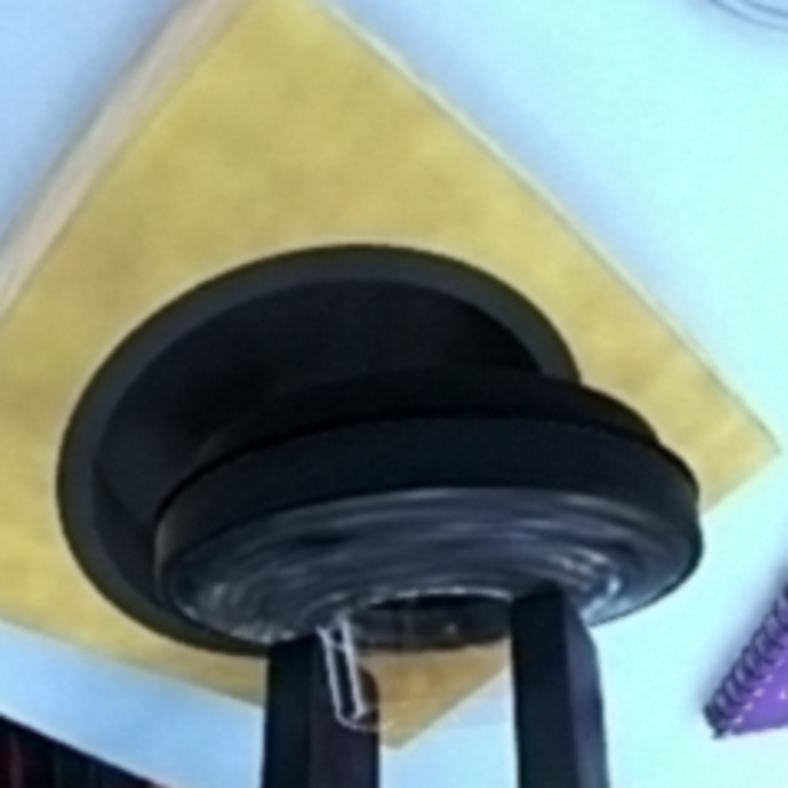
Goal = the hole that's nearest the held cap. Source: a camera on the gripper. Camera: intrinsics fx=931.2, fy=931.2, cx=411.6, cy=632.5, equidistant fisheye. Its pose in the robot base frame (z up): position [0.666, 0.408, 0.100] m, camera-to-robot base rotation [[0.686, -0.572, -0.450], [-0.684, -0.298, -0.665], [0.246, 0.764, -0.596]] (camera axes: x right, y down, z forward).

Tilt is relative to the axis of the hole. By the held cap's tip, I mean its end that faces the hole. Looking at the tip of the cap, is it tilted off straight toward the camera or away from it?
Toward
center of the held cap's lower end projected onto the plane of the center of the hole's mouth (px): (399, 423)
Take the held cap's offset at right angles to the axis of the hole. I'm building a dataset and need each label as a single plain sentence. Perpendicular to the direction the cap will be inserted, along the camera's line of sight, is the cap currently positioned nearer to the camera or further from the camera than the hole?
It is positioned nearer to the camera.
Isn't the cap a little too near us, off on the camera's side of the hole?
Yes
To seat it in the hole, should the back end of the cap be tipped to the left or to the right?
right
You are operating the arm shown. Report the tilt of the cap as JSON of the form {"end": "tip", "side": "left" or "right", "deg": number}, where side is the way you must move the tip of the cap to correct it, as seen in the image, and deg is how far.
{"end": "tip", "side": "left", "deg": 14}
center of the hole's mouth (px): (331, 488)
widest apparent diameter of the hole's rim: 474 px
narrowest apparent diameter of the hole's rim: 348 px
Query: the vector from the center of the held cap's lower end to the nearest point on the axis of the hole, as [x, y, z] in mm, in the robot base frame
[-16.2, 0.1, 0.0]
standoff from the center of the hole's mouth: 15.8 mm
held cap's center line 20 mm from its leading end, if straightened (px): (463, 590)
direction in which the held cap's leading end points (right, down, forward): [-0.06, -0.97, 0.25]
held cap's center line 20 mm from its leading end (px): (434, 621)
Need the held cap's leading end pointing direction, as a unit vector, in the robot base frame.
[0.40, 0.16, -0.90]
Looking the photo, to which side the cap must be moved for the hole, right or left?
Left
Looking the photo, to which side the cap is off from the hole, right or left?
Right
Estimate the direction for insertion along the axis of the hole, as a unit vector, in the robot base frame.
[0.00, 0.00, -1.00]
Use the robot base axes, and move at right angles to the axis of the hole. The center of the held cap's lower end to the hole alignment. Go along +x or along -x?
-x
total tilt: 25°
